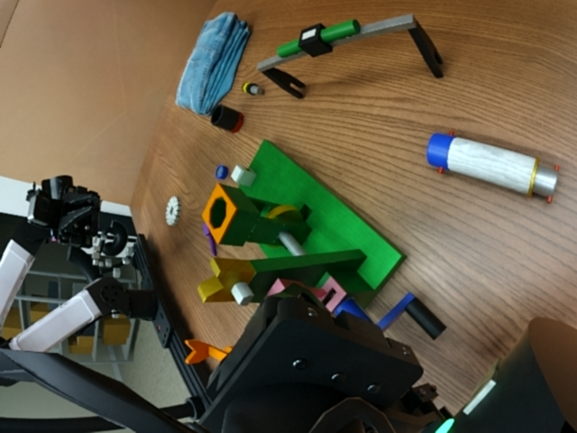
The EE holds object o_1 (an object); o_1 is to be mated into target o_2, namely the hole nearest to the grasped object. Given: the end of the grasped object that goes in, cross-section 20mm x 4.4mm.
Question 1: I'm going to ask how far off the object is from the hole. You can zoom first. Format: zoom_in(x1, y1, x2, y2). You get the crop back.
zoom_in(290, 250, 390, 350)
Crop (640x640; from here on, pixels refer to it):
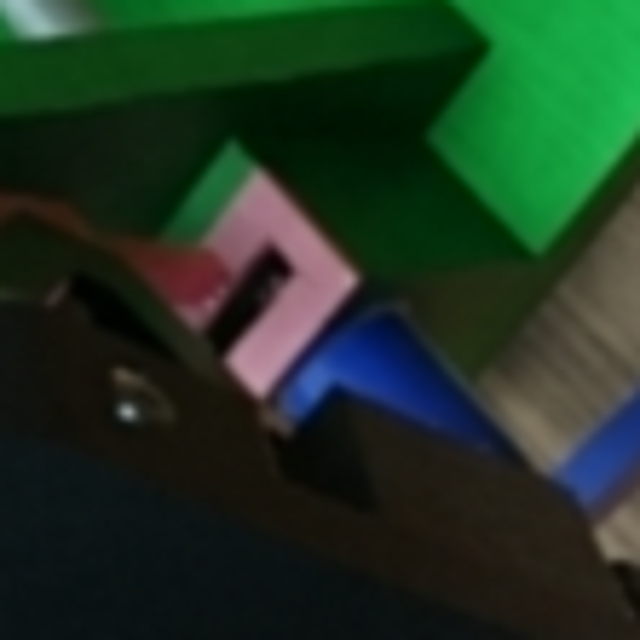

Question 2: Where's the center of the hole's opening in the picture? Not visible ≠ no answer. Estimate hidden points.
(235, 313)

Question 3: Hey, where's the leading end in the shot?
(185, 320)

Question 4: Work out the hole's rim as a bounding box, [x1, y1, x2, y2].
[177, 239, 295, 385]

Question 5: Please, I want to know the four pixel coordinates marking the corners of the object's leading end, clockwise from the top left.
(222, 252), (239, 273), (148, 386), (133, 365)

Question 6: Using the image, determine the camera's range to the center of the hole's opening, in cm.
23.6 cm

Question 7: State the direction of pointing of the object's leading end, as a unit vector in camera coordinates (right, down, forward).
[0.73, 0.26, 0.63]

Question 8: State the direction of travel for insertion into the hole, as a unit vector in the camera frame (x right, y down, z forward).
[0.70, 0.15, 0.70]

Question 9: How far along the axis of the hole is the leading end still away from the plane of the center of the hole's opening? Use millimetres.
10.9 mm

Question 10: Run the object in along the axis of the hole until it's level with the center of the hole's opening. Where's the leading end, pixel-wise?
(238, 314)

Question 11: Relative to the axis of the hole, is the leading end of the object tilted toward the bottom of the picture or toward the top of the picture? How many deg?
7.4 degrees down

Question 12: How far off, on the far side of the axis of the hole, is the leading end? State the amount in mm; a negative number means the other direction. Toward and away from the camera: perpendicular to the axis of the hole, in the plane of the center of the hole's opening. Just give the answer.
-0.5

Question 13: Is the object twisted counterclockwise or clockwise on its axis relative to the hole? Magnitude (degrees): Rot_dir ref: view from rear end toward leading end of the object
1.6 degrees counterclockwise
